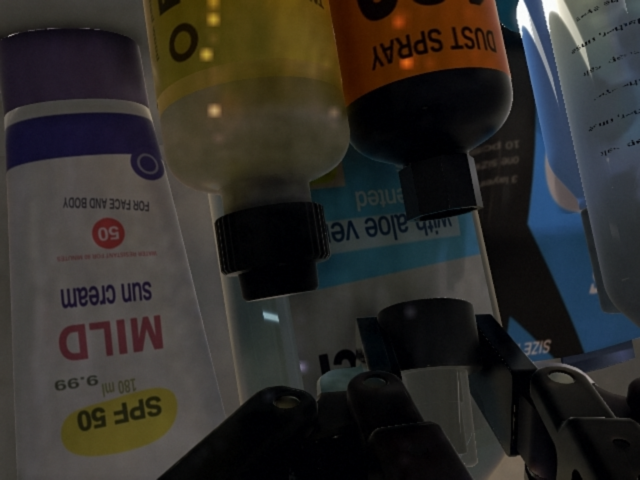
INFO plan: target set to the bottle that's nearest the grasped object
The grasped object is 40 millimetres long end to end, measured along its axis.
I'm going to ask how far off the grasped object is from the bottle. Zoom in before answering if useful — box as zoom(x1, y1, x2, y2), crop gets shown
zoom(240, 110, 530, 400)
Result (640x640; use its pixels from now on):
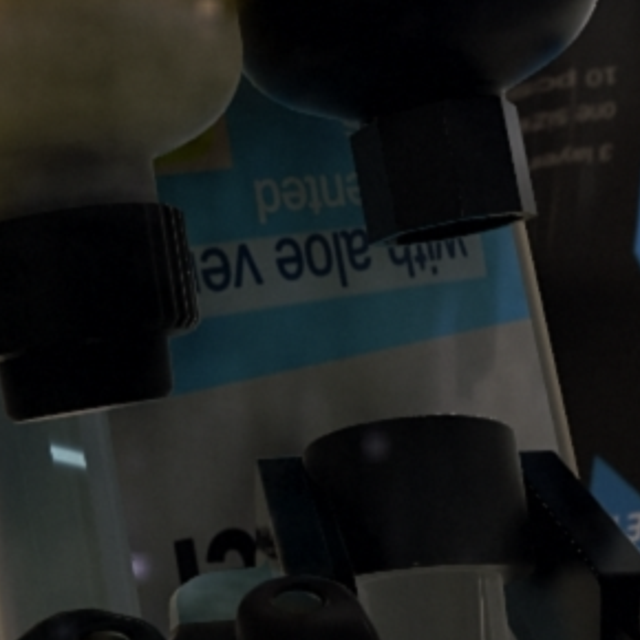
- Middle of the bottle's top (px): (452, 230)
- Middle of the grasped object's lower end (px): (407, 441)
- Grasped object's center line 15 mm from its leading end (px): (422, 564)
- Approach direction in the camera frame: [-0.16, -0.98, 0.11]
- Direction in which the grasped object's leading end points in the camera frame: [-0.06, -0.93, 0.36]
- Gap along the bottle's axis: 24.7 mm
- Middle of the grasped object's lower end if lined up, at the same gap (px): (490, 427)
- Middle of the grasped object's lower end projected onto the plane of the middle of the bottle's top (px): (371, 245)
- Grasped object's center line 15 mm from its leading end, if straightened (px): (429, 563)

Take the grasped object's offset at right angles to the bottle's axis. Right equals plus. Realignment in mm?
10.2 mm

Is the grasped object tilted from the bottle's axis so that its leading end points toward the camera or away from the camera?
Away

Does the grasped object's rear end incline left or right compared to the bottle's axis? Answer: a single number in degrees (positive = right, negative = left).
-2.7
